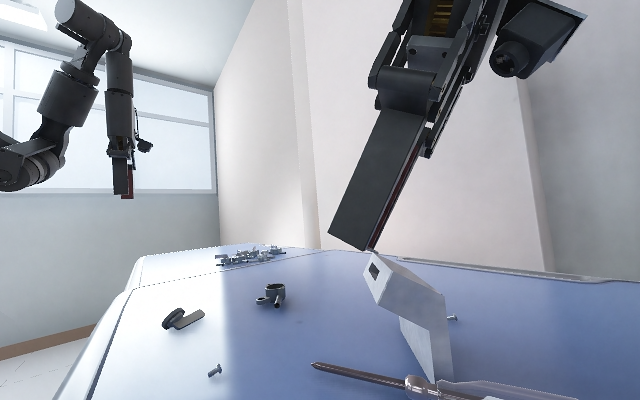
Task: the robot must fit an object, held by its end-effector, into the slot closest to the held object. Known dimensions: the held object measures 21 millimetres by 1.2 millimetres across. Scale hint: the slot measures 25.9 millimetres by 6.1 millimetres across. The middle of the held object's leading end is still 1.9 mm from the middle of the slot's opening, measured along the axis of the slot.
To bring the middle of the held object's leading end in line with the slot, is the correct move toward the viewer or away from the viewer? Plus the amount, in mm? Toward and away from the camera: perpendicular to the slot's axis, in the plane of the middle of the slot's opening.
Unclear from this view: probably between 3.0 mm toward and 7.0 mm away. A closer look or another angle would help.
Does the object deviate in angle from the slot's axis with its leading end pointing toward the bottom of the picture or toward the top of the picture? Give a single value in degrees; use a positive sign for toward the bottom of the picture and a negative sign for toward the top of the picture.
-0.7
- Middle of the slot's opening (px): (373, 270)
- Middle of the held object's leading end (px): (378, 253)
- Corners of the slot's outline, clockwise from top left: (372, 261), (379, 271), (375, 281), (368, 270)
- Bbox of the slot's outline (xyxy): [368, 261, 379, 281]
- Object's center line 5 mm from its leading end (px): (370, 249)
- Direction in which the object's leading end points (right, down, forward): [0.91, 0.41, -0.06]
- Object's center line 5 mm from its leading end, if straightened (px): (370, 249)
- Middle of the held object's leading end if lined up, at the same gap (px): (370, 269)
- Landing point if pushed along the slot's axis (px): (381, 254)
